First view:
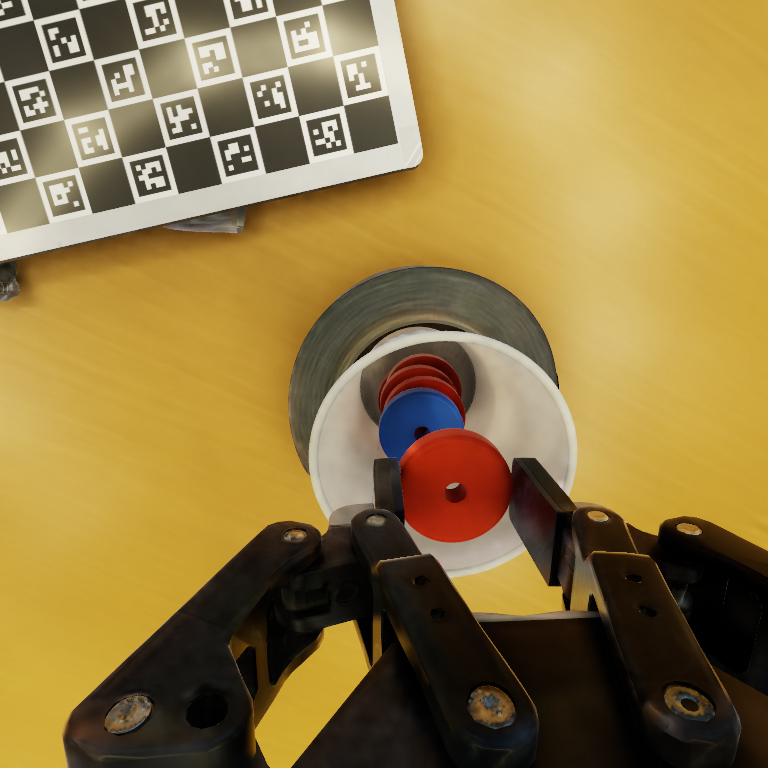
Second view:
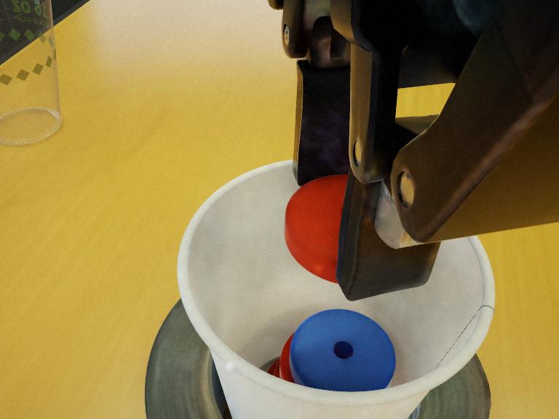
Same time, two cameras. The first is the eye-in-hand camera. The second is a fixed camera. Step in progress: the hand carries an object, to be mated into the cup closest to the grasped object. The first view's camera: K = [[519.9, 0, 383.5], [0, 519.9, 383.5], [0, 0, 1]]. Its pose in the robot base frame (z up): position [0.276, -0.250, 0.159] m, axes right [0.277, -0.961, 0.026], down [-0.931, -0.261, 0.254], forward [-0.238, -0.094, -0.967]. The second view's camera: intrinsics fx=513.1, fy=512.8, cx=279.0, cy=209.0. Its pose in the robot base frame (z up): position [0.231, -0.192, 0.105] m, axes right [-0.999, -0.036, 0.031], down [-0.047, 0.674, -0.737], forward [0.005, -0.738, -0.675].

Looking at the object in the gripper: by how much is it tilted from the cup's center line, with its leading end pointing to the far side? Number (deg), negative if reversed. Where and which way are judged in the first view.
-0.6

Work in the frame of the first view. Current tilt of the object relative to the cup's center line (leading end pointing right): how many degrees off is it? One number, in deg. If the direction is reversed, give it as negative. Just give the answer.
-0.6

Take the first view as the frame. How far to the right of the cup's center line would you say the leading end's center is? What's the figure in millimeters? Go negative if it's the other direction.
0.5

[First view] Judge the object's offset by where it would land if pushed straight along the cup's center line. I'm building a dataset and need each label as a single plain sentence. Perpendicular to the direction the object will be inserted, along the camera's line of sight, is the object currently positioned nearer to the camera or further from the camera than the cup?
It is positioned further from the camera.

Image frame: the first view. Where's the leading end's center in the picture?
[450, 479]

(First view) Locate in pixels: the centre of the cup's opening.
[443, 464]

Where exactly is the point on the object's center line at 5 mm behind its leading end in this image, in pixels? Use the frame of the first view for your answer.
[452, 485]

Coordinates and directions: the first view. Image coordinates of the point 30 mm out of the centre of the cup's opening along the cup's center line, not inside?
[458, 508]

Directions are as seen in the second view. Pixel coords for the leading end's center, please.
[348, 238]

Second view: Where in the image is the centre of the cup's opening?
[336, 251]

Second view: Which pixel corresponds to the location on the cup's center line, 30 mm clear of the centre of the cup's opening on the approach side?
[349, 168]

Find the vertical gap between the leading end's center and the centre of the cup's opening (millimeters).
2.5 mm

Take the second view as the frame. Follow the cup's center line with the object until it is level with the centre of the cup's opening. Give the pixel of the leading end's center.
[347, 244]

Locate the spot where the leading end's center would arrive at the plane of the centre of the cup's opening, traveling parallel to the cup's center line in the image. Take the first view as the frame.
[449, 475]

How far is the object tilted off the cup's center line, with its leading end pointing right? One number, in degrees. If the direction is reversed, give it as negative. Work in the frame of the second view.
0.0

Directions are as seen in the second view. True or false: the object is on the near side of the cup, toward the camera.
False

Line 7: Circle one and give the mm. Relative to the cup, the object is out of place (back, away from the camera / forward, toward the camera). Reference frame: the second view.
Back, away from the camera, 3.6 mm
